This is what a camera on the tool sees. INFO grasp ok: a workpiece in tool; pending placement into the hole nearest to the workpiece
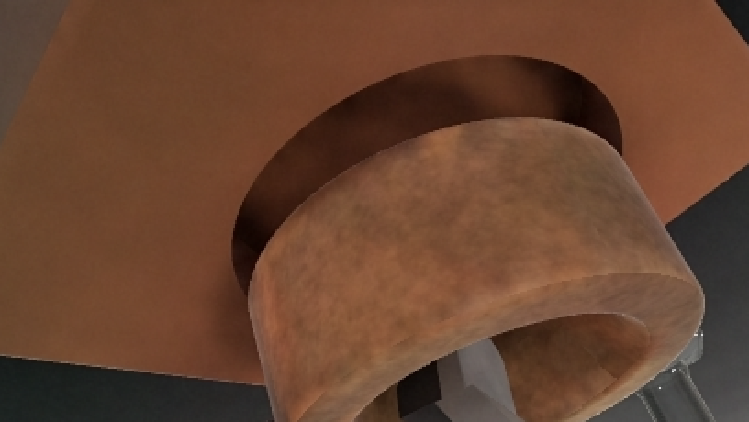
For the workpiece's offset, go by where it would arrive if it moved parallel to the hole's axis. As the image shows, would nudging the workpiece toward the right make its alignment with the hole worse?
No
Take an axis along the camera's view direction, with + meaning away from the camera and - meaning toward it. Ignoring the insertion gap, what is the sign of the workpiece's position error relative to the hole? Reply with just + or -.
+
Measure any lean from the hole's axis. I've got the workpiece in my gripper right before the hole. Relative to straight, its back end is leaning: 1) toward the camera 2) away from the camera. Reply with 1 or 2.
2
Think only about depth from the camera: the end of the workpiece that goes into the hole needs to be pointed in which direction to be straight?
Away from the camera
